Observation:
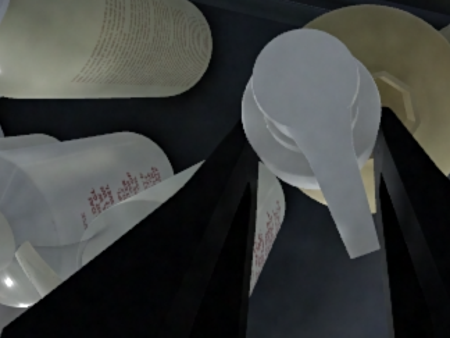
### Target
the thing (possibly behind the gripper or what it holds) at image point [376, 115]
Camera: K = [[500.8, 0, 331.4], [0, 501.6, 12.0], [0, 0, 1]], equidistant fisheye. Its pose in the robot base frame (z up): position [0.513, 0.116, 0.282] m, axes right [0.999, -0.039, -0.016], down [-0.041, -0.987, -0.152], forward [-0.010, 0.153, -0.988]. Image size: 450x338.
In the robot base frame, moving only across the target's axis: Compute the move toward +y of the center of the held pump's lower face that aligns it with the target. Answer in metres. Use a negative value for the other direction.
0.0020
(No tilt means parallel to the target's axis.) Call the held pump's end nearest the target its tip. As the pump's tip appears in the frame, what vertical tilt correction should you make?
Tip tilted up
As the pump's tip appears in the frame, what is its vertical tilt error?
Tip tilted down
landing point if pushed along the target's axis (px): [317, 125]
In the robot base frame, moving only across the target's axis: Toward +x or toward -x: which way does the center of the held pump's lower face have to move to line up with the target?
+x
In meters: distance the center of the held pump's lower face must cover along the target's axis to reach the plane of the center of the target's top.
Can't tell exactly when looking along the axis: probably 0.0050 to 0.0190 m. A look from the side would settle it.
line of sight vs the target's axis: 5 degrees
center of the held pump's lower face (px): [315, 128]
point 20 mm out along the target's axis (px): [382, 119]
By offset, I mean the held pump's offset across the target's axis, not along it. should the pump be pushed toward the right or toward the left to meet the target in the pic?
toward the right
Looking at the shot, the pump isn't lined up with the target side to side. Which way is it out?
Left
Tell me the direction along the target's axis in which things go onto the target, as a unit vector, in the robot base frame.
[0.00, 0.00, -1.00]
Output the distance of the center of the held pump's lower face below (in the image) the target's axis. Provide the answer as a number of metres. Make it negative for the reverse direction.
0.0026
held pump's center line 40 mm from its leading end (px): [304, 76]
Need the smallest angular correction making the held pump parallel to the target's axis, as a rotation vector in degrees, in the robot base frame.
[17, -1, 0]
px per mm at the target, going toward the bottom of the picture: 3.7
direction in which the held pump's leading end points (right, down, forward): [0.01, 0.44, 0.90]
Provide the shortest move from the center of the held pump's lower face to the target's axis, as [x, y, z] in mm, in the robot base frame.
[15.8, 2.0, 0.0]
